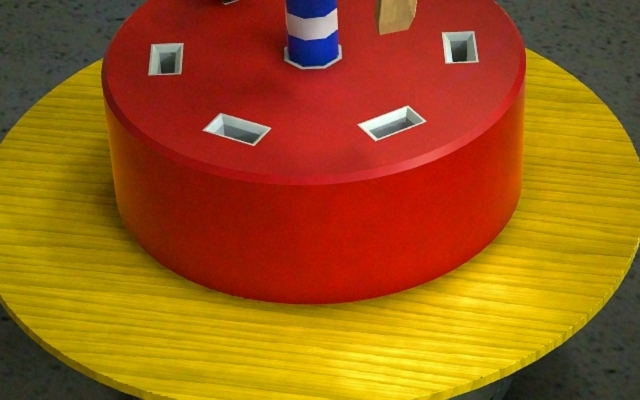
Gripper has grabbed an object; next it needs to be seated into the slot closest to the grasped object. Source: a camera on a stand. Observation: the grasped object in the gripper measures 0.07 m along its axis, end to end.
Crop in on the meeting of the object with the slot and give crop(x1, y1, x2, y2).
crop(300, 0, 510, 210)
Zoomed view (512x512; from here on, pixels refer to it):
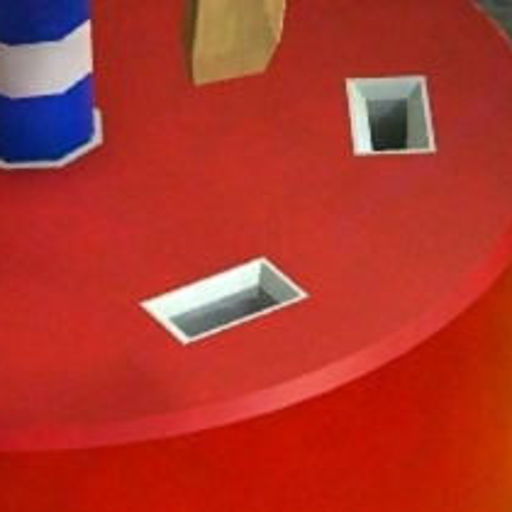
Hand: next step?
Tilt the object's rear end 6 degrees left and 3 degrees to the far side, pivoting on its bottom. Roll it 7 degrees counterclockwise, as seen from its rear end. Shift the object 0.6 mm left. Then slide it straight in.
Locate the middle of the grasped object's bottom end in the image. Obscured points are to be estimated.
(226, 76)
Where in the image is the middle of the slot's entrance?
(224, 300)
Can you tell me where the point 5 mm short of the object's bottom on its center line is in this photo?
(231, 31)
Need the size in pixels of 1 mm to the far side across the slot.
6.0
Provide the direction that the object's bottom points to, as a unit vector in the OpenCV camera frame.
[-0.07, 0.76, 0.64]
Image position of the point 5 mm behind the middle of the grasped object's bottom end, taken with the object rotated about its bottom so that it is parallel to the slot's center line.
(225, 30)
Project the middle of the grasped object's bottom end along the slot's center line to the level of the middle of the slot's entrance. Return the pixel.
(230, 297)
